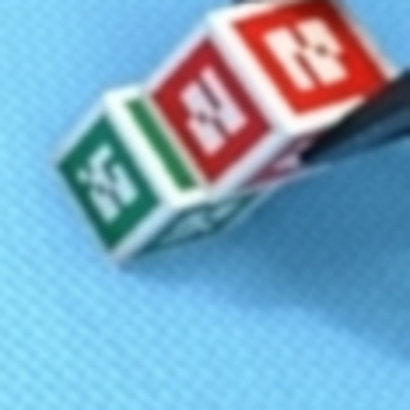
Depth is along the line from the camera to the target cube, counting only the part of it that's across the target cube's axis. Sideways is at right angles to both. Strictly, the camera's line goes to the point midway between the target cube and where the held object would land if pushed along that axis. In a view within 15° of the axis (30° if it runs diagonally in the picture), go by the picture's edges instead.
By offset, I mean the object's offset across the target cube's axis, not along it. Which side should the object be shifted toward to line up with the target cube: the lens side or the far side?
the lens side
